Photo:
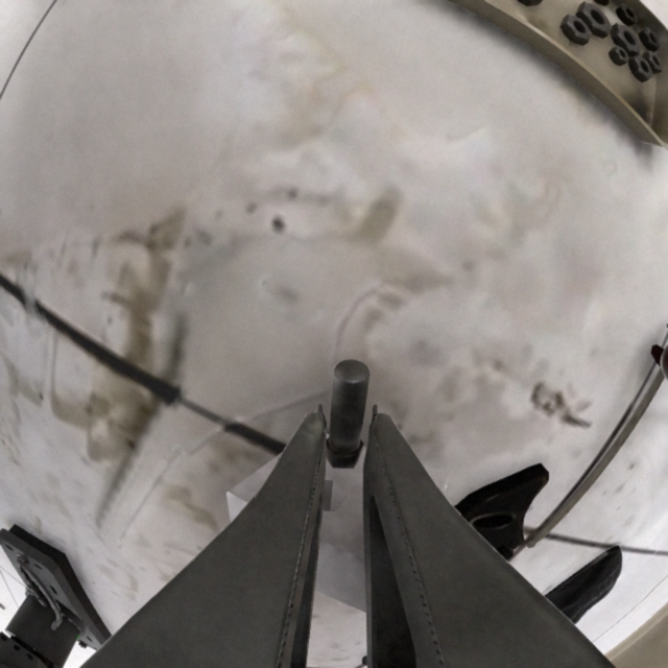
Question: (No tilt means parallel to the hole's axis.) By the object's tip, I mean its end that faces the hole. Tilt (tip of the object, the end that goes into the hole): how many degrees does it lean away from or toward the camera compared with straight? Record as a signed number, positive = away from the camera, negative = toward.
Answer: 18°
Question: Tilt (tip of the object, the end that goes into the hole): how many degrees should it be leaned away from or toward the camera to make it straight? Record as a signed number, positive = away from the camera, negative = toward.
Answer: -18°
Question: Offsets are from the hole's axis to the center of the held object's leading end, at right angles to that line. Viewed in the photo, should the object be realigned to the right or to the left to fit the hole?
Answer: Left
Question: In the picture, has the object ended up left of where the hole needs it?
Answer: No
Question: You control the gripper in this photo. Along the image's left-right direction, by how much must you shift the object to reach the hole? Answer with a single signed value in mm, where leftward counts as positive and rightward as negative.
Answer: +6 mm
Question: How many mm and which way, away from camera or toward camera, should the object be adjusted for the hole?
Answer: 2 mm away from the camera.
